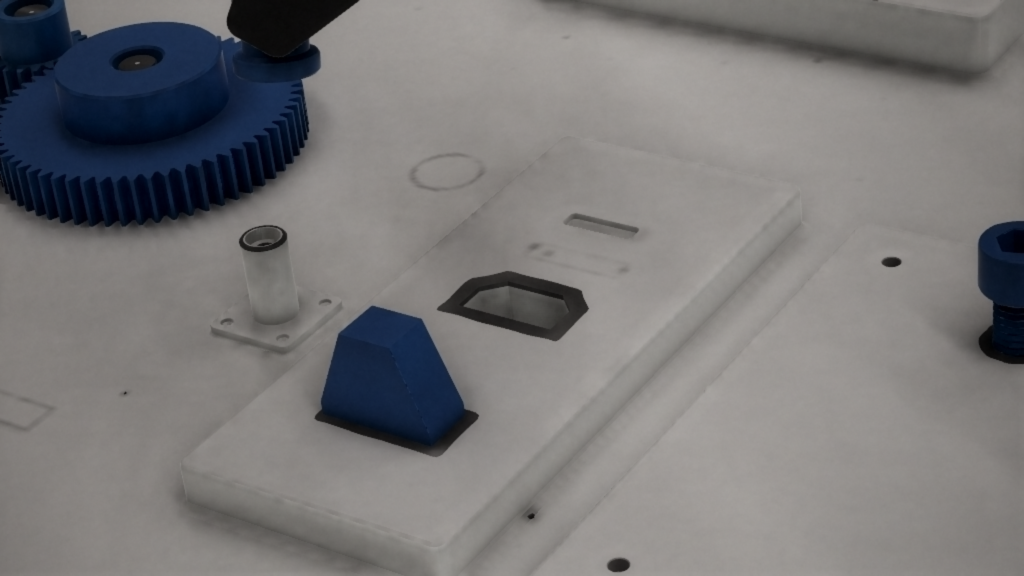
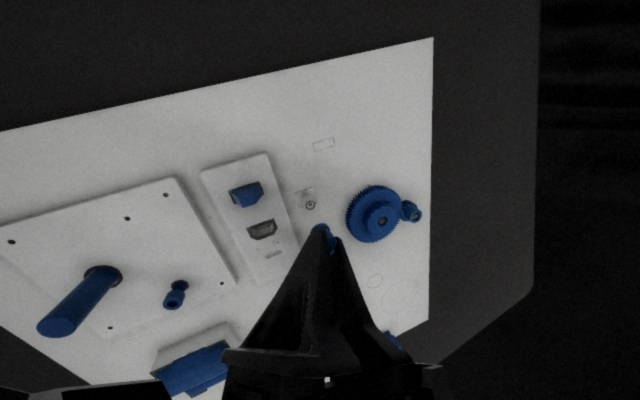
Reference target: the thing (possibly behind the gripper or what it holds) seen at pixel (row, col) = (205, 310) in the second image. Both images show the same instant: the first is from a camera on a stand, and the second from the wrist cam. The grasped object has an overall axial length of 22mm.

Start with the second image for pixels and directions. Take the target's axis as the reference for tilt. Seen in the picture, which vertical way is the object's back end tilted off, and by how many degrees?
Down, 10°

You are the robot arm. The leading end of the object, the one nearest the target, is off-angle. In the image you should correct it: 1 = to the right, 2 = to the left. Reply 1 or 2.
1

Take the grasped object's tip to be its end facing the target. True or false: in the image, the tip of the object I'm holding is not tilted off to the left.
False

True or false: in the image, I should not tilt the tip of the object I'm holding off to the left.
True

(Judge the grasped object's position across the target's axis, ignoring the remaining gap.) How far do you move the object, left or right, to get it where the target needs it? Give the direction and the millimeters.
1.7 mm right

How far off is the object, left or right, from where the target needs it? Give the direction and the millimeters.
1.7 mm left

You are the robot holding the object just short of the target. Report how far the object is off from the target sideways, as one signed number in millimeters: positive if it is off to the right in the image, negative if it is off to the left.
-1.7 mm

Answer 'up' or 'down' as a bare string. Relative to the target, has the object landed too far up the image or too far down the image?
down

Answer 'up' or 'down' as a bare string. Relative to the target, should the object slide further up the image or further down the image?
up
